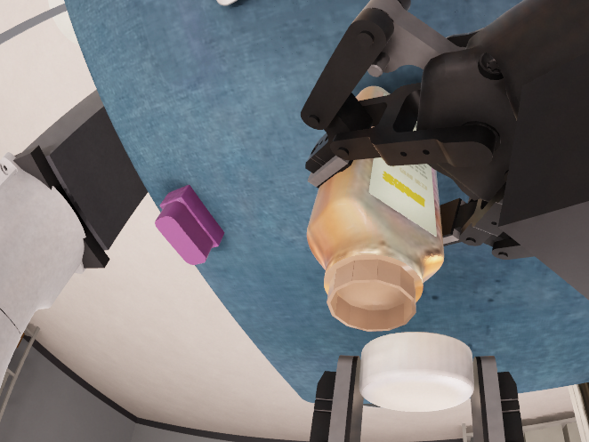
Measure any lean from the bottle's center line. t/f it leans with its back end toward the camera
false
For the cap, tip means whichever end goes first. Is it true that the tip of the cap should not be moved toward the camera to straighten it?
Yes
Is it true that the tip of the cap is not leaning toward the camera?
No
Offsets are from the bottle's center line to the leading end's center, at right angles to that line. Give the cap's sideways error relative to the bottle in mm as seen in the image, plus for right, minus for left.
+18 mm
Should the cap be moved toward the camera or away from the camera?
toward the camera
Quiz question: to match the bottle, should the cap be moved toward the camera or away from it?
Toward it
